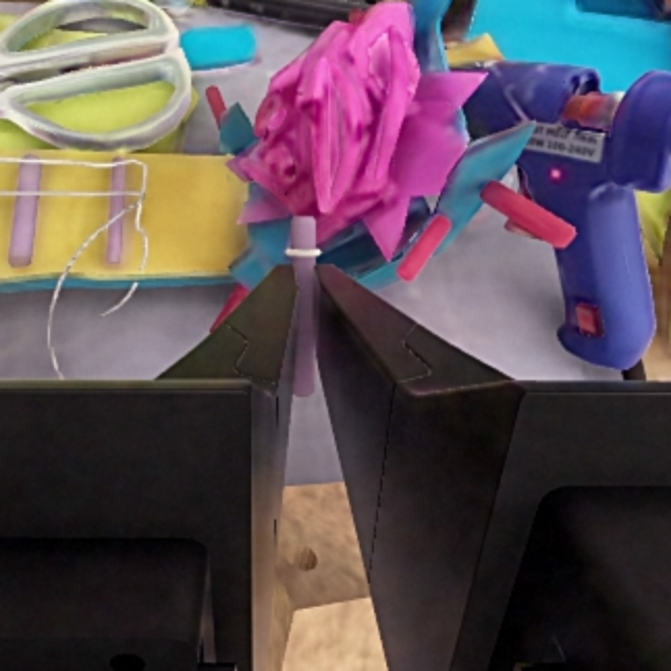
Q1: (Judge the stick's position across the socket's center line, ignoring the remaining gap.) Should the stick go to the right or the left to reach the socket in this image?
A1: The right

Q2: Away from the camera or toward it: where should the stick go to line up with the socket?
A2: Toward it

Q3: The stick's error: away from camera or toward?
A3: Away from the camera.

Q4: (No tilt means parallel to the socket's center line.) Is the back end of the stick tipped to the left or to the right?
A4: left

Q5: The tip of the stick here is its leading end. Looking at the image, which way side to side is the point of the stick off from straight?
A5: Right

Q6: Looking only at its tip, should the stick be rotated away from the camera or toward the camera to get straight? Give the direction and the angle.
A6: Away from the camera, 4°

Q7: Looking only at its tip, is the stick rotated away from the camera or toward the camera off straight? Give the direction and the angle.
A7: Toward the camera, 4°
